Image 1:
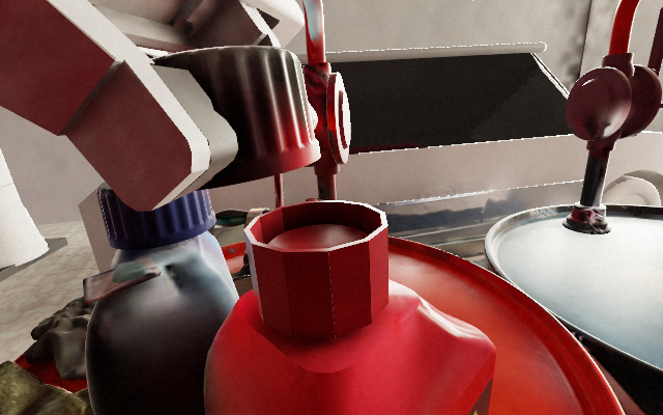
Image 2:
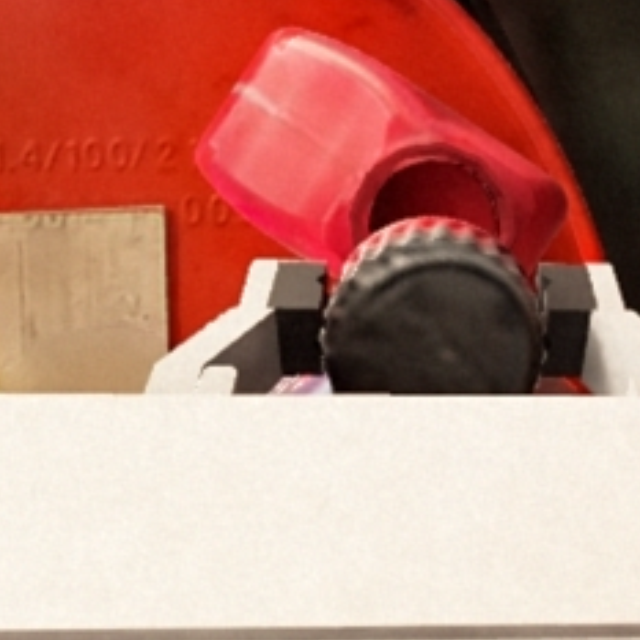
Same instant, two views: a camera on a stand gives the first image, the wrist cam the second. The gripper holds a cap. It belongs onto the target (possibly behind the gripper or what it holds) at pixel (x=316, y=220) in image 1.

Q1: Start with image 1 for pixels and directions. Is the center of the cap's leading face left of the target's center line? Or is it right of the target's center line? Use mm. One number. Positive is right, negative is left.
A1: -18.7
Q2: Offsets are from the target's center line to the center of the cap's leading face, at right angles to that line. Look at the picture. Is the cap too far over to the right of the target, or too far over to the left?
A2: left
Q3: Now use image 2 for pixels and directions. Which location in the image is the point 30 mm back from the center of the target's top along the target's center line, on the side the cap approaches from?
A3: [433, 226]
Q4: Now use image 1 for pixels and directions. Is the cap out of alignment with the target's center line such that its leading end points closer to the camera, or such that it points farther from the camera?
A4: closer
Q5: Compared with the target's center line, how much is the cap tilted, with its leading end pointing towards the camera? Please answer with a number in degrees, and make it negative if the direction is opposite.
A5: +2.0
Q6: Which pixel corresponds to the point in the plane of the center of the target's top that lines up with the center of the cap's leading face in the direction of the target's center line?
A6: [247, 220]
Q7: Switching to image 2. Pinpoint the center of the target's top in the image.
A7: [432, 225]
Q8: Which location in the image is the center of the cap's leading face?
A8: [432, 320]
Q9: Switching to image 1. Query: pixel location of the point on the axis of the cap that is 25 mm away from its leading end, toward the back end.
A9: [216, 70]
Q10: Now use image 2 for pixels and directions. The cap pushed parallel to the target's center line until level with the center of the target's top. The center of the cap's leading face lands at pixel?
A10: [432, 312]
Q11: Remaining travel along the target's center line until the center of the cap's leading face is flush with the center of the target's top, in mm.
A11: 14.7 mm
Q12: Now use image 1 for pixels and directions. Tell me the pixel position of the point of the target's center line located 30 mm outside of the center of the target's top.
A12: [306, 105]
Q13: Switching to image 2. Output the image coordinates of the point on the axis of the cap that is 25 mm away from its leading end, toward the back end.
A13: [433, 349]
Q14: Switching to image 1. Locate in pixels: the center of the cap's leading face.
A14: [239, 169]
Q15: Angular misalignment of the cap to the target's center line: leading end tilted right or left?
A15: right
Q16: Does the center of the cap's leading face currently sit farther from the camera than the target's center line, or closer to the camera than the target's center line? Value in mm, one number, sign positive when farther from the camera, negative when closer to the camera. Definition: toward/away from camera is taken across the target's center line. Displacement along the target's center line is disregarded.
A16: +7.9
